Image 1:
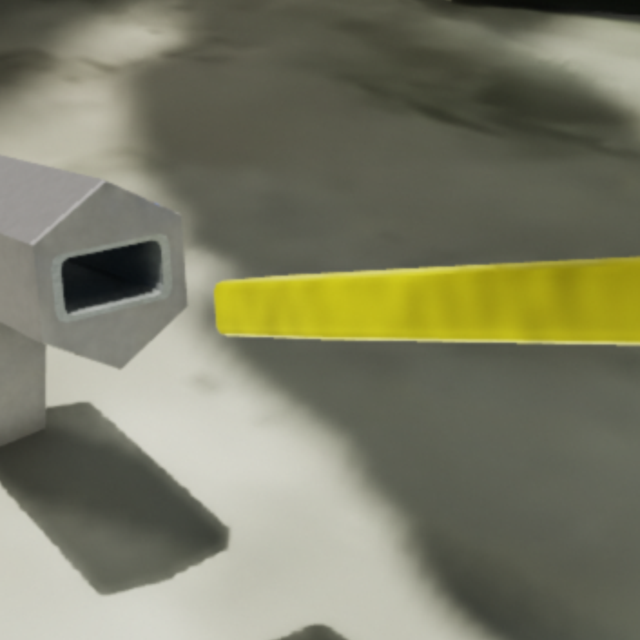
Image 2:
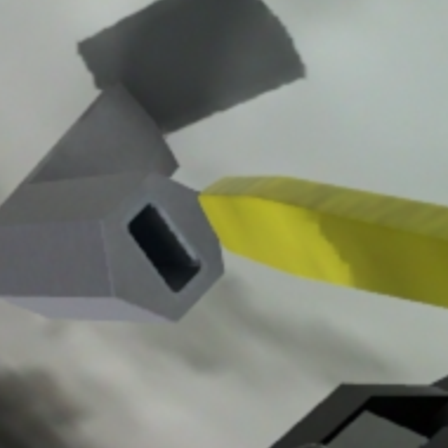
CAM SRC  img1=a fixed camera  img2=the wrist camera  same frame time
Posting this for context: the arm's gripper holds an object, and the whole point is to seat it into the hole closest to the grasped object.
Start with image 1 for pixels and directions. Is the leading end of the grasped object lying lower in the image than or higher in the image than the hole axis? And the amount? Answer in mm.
higher, 2.3 mm
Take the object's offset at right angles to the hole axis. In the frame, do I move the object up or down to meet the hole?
down
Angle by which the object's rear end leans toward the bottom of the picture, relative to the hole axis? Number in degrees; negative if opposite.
-11.2
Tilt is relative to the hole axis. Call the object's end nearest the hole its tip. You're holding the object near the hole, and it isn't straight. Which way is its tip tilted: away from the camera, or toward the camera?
away
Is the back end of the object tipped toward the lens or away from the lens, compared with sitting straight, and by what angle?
Toward the lens, 5.4°
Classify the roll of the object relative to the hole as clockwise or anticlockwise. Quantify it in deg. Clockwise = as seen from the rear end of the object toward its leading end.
clockwise, 7.3°
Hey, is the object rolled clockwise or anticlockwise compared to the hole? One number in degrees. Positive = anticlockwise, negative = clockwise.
-7.3
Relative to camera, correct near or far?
Near
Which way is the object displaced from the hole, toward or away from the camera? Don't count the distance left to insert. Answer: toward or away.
away
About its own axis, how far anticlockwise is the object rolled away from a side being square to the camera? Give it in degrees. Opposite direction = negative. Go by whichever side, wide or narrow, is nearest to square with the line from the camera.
3.9
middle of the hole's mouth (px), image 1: [113, 277]
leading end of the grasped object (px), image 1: [247, 305]
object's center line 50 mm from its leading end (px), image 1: [618, 298]
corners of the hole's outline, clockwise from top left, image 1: [60, 259], [160, 238], [164, 293], [65, 317]
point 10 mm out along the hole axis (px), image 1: [155, 292]
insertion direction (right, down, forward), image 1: [-0.52, -0.17, 0.84]
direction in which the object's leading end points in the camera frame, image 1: [-0.50, 0.05, 0.86]
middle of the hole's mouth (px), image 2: [165, 246]
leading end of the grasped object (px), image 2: [224, 212]
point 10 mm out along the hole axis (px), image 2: [200, 245]
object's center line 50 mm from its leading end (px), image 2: [409, 251]
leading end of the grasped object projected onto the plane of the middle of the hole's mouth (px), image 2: [147, 218]
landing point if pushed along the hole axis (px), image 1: [151, 271]
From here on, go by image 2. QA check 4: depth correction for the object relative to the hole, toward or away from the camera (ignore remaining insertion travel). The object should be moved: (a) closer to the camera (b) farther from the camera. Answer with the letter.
b
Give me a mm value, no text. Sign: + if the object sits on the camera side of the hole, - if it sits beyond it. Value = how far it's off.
3.0
